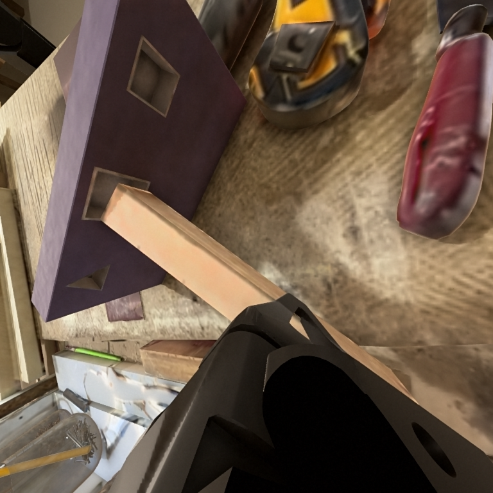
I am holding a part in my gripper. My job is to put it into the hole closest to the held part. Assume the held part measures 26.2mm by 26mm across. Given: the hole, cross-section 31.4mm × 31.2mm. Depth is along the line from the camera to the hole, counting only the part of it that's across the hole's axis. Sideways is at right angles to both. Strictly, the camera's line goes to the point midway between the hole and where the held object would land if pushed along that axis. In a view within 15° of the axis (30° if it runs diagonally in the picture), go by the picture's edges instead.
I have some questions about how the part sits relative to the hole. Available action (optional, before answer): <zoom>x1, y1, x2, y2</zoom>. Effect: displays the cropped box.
<zoom>30, 100, 240, 310</zoom>
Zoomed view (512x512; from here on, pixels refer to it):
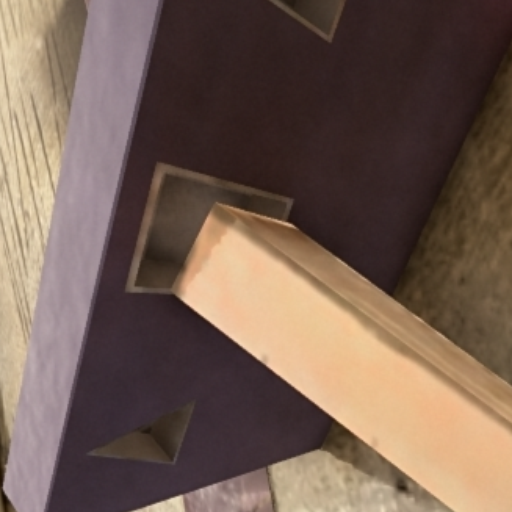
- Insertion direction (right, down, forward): [-0.77, -0.57, 0.29]
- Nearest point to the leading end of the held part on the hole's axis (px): [226, 250]
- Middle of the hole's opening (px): [216, 241]

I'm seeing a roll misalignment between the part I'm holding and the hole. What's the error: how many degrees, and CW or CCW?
7.8° CW
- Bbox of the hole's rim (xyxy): [133, 170, 287, 292]
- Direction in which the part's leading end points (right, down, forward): [-0.81, -0.59, 0.08]

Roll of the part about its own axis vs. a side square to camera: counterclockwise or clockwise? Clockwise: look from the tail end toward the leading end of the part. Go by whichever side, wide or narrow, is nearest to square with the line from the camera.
Counterclockwise
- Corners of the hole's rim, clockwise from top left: [163, 170], [287, 202], [255, 292], [133, 286]
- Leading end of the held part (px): [236, 254]
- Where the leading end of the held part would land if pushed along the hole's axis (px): [226, 246]

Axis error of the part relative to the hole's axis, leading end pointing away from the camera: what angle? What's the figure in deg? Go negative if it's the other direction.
-11.5
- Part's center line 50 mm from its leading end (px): [375, 359]
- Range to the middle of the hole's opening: 14.9 cm

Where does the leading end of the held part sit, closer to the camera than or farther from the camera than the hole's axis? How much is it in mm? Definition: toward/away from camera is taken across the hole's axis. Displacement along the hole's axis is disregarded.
Farther, 2.9 mm
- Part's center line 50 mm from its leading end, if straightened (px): [352, 357]
